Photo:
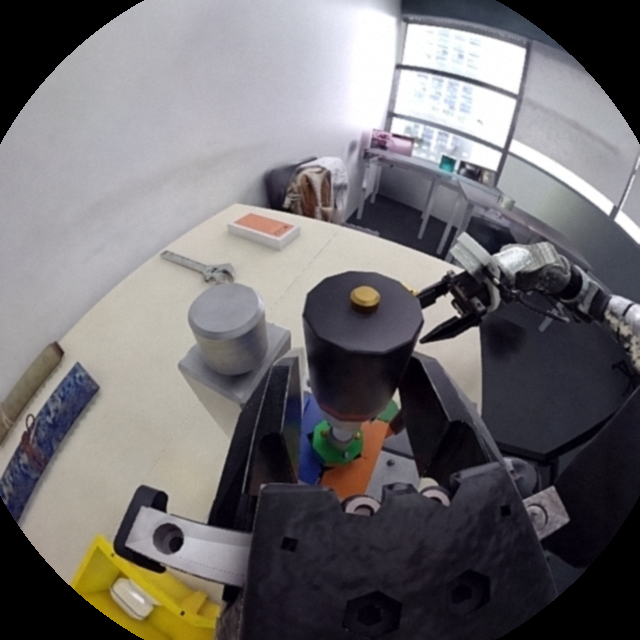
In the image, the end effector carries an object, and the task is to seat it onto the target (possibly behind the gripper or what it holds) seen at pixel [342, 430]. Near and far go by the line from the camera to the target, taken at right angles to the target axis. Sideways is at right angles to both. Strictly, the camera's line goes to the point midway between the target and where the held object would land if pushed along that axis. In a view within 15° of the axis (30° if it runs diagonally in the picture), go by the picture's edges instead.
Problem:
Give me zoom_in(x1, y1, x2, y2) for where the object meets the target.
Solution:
zoom_in(260, 320, 410, 470)
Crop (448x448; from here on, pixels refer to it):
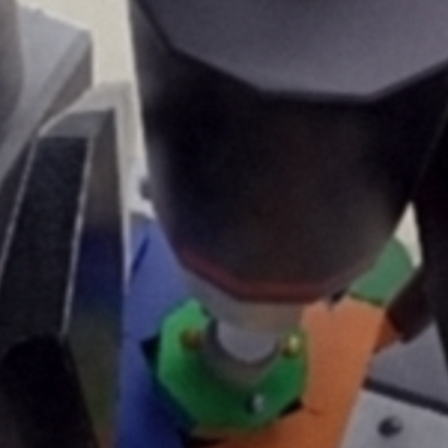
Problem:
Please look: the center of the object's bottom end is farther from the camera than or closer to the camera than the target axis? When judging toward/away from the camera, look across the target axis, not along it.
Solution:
Farther
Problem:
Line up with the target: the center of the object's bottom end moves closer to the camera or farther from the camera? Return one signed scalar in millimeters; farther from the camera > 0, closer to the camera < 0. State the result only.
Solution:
-6.1
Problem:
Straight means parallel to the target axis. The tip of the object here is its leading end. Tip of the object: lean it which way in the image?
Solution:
Left
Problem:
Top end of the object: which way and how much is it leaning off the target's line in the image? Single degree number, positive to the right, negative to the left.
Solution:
-7°
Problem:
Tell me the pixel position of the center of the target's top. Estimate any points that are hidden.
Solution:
(247,331)
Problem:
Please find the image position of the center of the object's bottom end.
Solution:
(269,245)
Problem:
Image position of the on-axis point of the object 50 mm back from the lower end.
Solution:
(300,37)
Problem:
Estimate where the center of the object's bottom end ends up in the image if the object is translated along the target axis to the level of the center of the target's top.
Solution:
(245,296)
